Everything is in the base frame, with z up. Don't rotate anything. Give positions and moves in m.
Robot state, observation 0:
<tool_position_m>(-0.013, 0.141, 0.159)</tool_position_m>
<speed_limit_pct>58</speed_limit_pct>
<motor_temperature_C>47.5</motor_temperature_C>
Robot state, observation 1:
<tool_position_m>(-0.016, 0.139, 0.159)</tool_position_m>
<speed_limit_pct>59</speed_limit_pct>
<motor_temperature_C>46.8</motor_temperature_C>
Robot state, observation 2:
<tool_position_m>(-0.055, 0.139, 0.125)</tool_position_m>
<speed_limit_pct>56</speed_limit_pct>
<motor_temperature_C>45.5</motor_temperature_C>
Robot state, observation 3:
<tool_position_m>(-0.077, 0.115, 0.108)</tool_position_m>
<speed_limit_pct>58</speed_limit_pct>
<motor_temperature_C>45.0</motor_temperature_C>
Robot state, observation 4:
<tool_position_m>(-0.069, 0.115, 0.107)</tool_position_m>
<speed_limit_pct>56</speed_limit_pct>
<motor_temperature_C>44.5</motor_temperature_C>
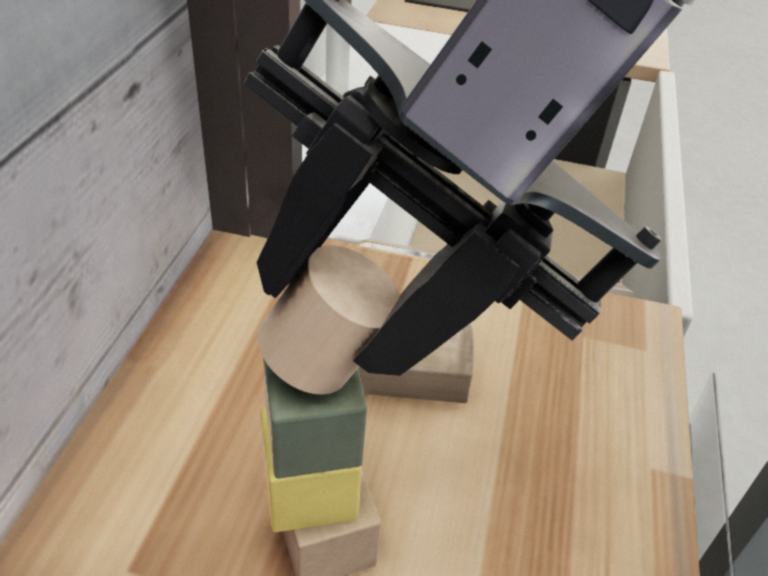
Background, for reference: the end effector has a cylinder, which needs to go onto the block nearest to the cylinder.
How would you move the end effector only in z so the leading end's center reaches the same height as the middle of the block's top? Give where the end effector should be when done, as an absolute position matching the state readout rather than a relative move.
(-0.069, 0.115, 0.099)
